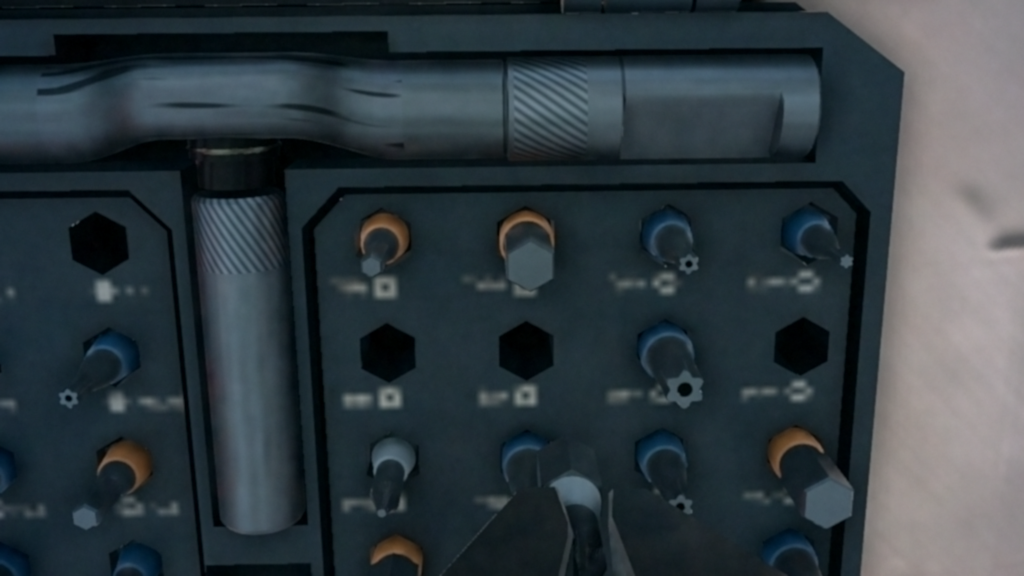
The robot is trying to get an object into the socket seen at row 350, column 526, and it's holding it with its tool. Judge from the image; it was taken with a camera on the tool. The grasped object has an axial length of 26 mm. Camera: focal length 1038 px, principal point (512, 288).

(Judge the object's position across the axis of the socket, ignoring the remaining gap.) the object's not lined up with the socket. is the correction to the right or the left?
to the left

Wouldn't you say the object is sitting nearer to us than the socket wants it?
No

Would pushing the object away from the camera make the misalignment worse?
Yes

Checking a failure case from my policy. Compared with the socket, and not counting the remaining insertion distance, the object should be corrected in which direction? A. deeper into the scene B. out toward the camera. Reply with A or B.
B
